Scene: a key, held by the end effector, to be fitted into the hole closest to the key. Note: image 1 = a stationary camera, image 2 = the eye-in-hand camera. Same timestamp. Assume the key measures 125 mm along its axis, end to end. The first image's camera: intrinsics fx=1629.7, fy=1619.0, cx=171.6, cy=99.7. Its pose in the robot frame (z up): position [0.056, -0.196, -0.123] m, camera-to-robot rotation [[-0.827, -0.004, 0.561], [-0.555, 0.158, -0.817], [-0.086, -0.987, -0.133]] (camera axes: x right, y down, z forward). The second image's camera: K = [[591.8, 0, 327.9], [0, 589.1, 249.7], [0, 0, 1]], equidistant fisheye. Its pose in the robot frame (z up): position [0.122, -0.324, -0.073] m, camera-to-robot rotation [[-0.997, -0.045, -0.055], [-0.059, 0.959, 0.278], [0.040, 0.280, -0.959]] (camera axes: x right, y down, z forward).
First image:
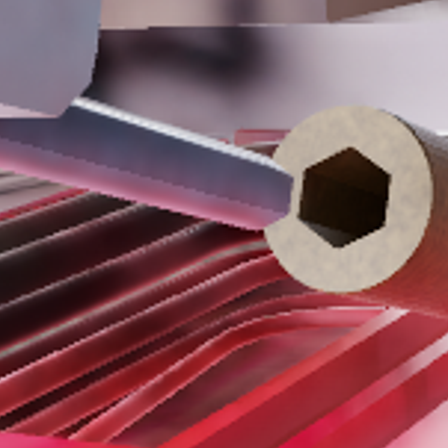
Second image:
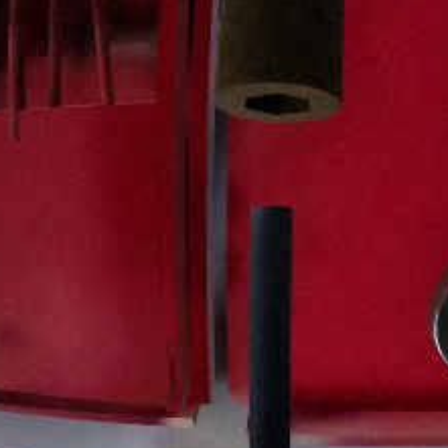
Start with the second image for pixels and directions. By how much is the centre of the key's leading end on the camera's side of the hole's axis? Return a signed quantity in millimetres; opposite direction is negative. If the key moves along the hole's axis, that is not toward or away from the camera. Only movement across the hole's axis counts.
-1.8
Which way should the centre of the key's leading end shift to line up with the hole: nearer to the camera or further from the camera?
nearer
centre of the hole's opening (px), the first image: x=343, y=197
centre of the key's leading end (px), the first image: x=262, y=193
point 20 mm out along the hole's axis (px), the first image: x=229, y=160
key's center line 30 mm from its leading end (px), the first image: x=50, y=132
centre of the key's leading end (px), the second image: x=271, y=208
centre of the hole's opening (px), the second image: x=277, y=104
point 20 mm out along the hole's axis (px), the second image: x=271, y=253
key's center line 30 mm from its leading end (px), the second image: x=272, y=432
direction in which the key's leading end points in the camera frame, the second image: [0.00, -1.00, 0.06]
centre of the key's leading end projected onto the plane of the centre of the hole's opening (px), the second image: x=276, y=108
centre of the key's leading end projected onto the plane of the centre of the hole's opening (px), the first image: x=339, y=216
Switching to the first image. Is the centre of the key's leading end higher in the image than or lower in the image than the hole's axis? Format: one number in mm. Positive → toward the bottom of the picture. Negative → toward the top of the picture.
+1.8
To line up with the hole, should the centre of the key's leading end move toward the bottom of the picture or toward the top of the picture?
up
